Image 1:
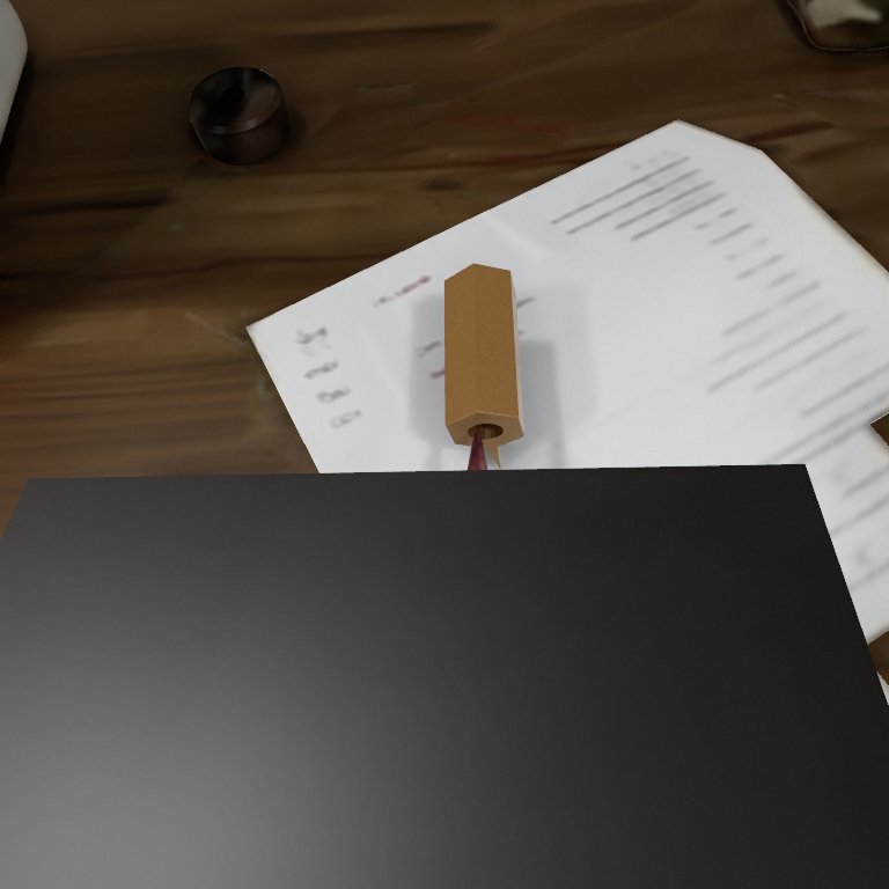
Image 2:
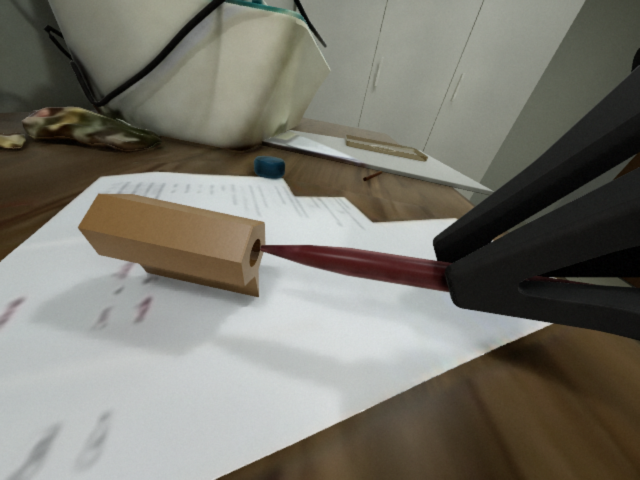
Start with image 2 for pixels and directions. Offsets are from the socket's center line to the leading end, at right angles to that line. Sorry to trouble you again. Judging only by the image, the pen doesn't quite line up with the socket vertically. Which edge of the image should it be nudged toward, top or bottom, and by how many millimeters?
Bottom, 2 mm
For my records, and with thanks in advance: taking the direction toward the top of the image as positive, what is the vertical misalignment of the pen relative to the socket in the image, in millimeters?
+2 mm
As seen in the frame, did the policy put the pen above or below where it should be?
Above
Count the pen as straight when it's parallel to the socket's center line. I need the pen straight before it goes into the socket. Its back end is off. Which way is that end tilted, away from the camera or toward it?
Toward the camera.
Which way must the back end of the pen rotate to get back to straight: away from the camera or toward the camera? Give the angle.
Away from the camera, 4°
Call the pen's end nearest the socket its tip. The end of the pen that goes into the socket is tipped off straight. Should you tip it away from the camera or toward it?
toward
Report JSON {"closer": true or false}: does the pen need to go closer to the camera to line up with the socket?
{"closer": false}
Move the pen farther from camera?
Yes
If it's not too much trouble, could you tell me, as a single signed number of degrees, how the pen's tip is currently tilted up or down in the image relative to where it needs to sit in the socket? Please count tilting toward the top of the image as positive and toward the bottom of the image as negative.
-3°
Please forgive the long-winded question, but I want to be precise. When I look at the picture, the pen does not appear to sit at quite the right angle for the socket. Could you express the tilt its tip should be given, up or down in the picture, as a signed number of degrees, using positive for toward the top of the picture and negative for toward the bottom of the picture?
+3°
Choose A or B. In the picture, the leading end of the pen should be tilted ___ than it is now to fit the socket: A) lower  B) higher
B
